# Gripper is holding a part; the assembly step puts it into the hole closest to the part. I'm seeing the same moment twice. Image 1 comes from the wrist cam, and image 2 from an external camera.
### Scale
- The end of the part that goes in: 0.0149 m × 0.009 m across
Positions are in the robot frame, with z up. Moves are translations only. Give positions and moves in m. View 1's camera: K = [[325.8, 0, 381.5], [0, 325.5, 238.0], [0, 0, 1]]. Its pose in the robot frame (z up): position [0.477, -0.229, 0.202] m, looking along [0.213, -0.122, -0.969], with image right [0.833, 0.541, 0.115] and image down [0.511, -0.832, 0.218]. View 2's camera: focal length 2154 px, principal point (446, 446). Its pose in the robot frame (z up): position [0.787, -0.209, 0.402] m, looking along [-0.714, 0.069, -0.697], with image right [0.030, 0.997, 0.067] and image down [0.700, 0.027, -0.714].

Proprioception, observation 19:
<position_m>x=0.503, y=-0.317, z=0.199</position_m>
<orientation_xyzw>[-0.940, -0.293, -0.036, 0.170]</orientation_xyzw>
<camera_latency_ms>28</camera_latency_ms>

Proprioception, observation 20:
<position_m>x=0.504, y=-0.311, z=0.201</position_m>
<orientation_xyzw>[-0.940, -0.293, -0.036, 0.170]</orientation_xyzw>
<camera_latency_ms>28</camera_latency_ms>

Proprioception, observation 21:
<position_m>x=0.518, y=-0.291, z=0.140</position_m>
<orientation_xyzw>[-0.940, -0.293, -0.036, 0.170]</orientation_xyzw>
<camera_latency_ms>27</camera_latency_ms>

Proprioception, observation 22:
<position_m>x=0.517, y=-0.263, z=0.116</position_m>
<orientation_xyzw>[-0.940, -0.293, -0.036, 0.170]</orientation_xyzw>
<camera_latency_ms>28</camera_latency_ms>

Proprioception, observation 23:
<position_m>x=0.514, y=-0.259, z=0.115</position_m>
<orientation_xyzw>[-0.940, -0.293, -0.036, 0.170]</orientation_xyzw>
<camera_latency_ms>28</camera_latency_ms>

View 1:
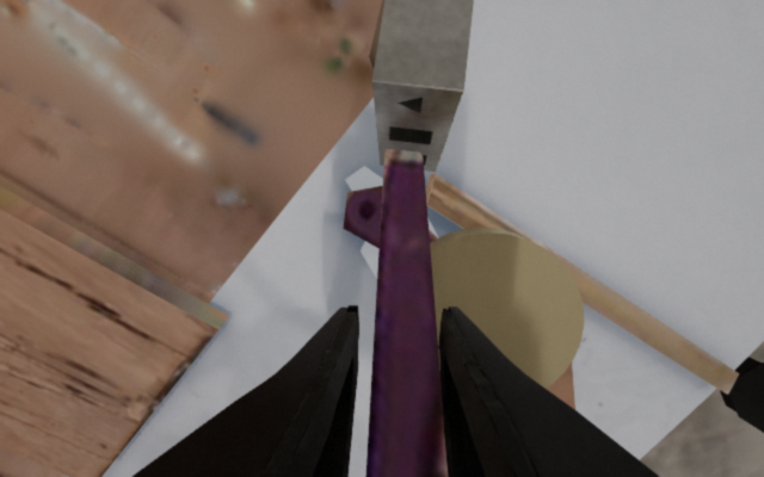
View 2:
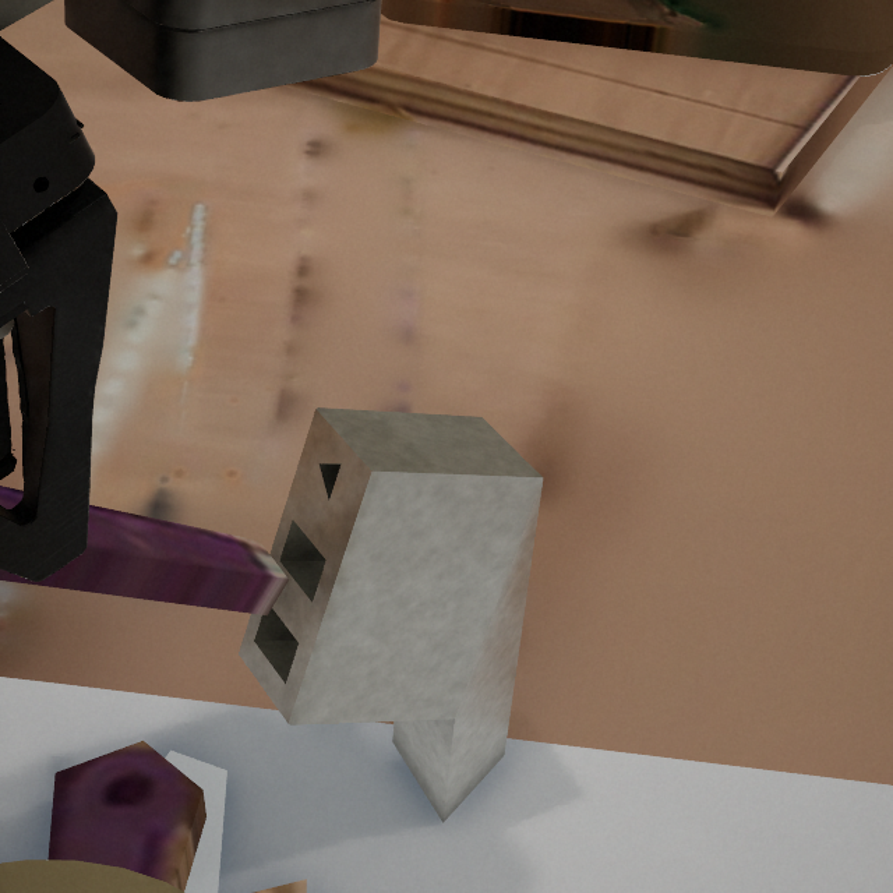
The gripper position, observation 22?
x=0.517, y=-0.263, z=0.116
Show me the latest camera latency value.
28 ms
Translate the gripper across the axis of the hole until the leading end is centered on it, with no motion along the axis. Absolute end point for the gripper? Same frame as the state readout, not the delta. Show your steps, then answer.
Now at x=0.514, y=-0.259, z=0.115
Move by x=0.000, y=0.002, z=0.005
x: 0.514 + 0.000 = 0.514
y: -0.259 + 0.002 = -0.257
z: 0.115 + 0.005 = 0.120
Final answer: x=0.514, y=-0.257, z=0.120
